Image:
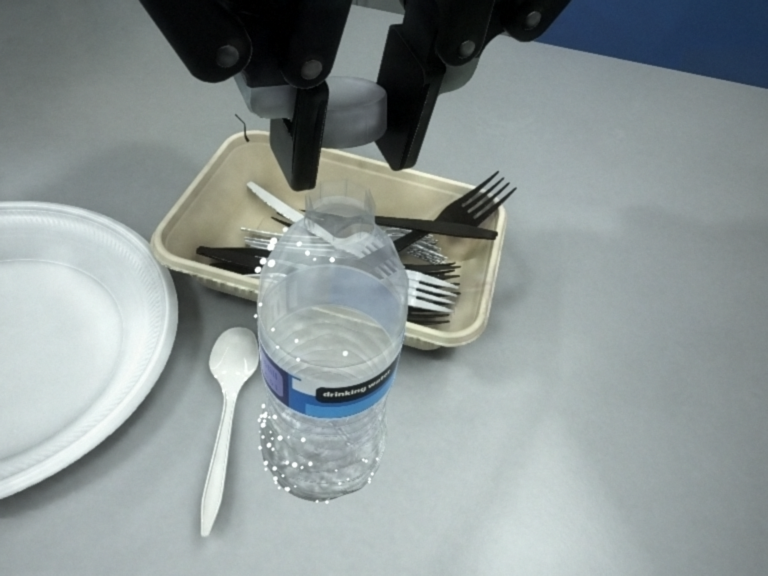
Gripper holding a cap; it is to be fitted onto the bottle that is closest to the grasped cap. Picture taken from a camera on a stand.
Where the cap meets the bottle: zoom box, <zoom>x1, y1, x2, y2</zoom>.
<zoom>230, 90, 420, 280</zoom>
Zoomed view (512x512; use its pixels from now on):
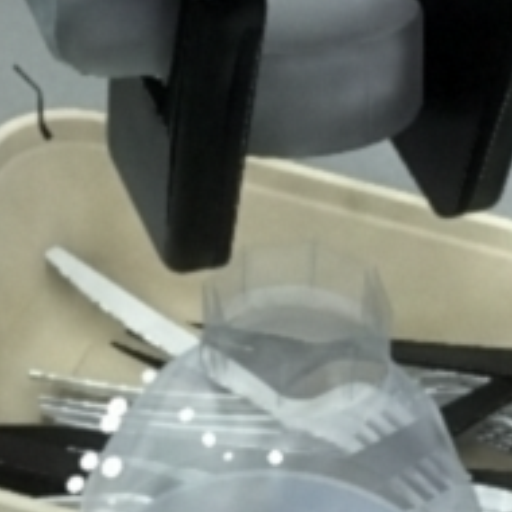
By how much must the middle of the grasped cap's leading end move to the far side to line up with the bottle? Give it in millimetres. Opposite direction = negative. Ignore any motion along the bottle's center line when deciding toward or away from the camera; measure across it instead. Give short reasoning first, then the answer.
Bottom at (291, 108), bottle at (300, 297)
Gap along the axis ≈ 27.9 mm
Pushed straight on, it lands at (279, 297)
Its miss has a component of 1.5 px to the near side
Scale that way ≈ 5.28 px/mm
Offset = 1.5 / 5.28 = 0.3 mm
Answer: 0.3
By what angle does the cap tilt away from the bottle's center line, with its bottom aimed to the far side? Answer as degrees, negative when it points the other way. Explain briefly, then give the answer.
If it were straight, the cap would be seen about 55° from end-on
It's seen about 68° from end-on
Its rear end leans 68 - 55 = 13° to the far side, so its bottom points to the near side
Answer: -13
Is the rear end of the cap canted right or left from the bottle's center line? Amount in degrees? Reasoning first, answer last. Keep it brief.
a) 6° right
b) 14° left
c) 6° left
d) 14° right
Bottom at (291, 108)
10 mm back along its center line: (286, 20)
If it were straight, that would be at (295, 29)
The difference has a component of 10.1 px left
At about 9.3 px/mm, that's 10.1 / 9.3 = 1.1 mm
Its rear end leans asin(1.1 / 10) = 6° that way, so its bottom points right
Answer: c
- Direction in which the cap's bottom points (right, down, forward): [0.00, 0.80, 0.60]
